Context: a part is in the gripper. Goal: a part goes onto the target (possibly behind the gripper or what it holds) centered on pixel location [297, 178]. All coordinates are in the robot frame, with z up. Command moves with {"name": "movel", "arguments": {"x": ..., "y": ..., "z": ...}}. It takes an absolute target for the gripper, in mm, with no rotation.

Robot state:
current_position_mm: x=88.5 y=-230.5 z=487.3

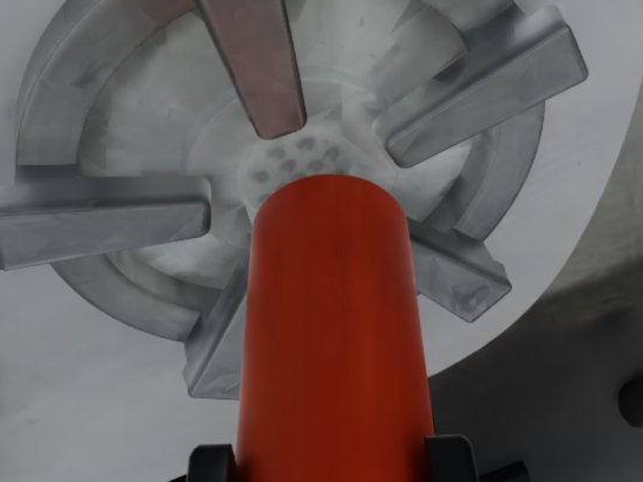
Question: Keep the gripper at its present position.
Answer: {"name": "movel", "arguments": {"x": 88.5, "y": -230.5, "z": 487.3}}
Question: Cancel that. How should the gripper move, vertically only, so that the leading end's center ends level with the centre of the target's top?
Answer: {"name": "movel", "arguments": {"x": 88.5, "y": -230.5, "z": 468.0}}
